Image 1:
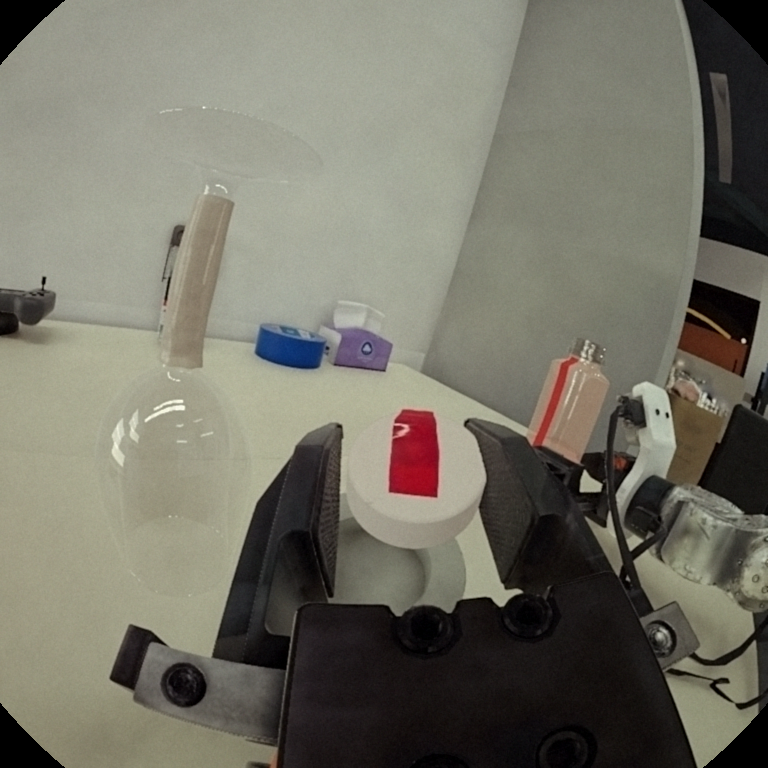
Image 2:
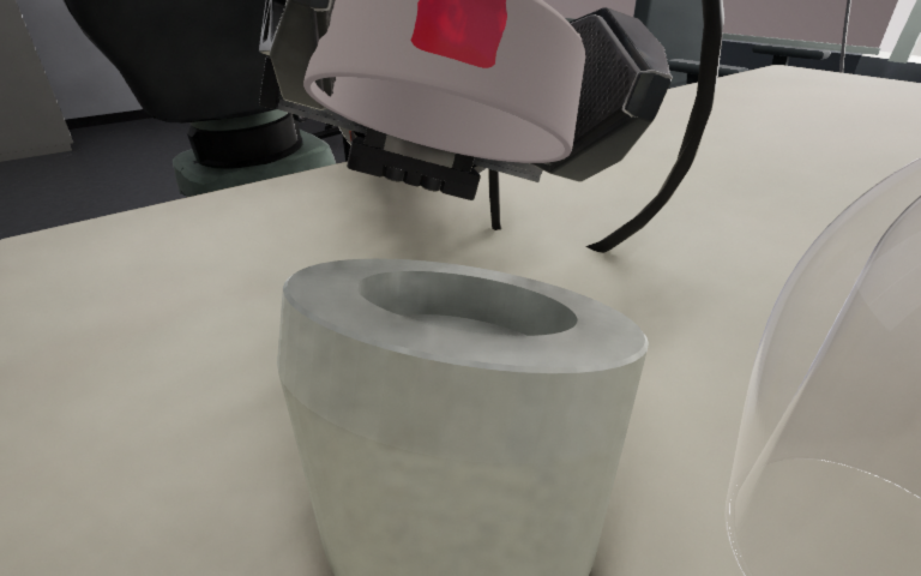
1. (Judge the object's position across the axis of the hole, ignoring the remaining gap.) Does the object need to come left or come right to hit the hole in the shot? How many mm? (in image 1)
Left, 8.1 mm

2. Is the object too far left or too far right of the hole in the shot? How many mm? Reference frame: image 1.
Right, 8.1 mm

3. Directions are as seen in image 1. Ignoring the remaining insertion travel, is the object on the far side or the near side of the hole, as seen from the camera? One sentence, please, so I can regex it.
It is on the far side.

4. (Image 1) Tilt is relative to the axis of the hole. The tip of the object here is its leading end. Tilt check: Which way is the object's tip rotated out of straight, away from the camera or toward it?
The tip is rotated 8.2° away from the camera.

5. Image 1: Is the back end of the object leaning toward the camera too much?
Yes

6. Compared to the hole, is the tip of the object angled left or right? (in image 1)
Right.

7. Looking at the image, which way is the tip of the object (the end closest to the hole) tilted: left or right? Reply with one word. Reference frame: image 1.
right
